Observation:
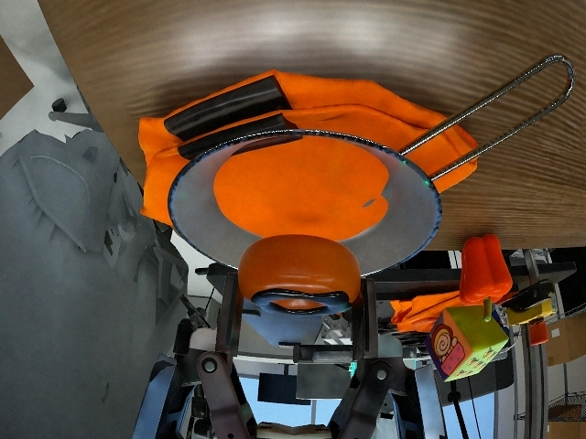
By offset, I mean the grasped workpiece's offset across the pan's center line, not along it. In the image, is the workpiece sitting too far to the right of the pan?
No

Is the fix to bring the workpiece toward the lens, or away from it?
Toward the lens, 6.7 mm.
